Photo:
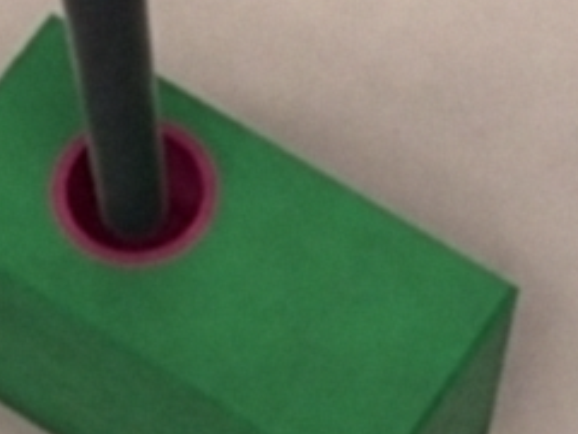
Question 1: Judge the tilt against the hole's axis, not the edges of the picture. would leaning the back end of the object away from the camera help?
no
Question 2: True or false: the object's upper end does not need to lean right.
false
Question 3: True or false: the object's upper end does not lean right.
true
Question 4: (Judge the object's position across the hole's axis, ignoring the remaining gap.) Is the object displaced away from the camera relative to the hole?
No
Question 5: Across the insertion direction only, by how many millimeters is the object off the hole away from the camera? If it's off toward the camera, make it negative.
-3 mm
